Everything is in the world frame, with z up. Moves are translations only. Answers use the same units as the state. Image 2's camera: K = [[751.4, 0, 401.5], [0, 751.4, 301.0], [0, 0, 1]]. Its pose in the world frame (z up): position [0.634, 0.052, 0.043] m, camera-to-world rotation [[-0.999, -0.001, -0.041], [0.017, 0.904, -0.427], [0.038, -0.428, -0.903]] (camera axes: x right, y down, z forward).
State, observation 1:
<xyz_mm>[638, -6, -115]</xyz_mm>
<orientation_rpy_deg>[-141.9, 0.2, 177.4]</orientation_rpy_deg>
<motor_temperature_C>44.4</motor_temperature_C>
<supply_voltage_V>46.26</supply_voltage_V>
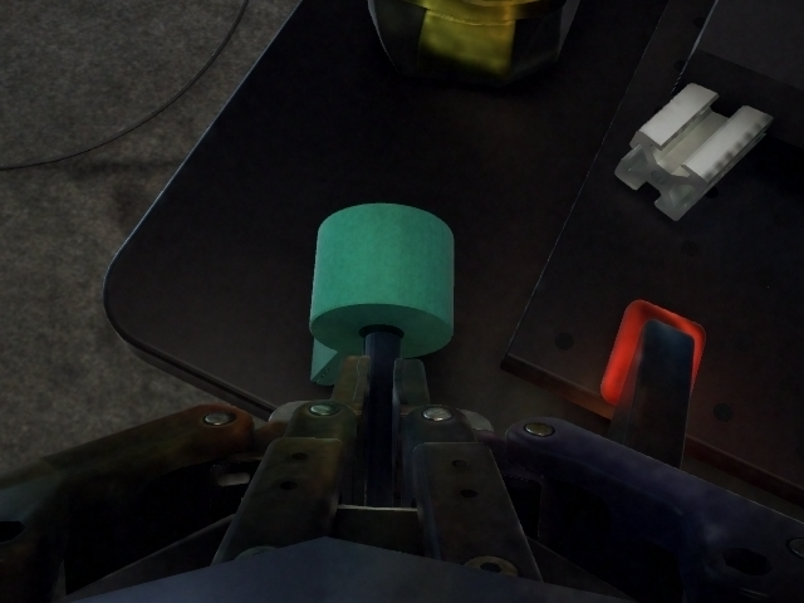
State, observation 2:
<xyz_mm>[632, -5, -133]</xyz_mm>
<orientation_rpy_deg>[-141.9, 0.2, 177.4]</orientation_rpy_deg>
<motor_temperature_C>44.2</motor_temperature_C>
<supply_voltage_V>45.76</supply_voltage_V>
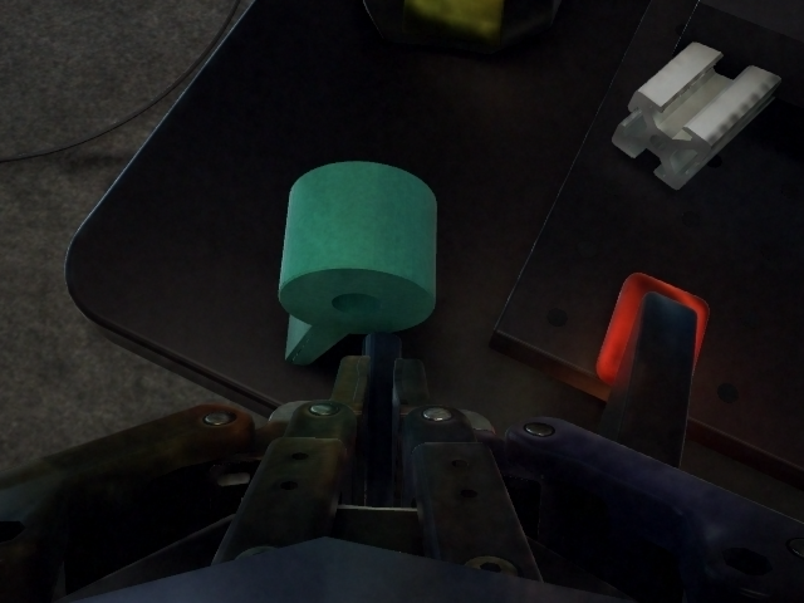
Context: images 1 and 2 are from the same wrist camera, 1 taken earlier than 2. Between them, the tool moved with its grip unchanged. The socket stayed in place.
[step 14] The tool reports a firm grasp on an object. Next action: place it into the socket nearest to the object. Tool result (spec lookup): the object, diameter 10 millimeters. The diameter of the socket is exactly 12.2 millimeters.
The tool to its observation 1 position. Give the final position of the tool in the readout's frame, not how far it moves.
[638, -6, -115]

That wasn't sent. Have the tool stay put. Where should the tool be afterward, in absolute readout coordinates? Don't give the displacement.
[632, -5, -133]
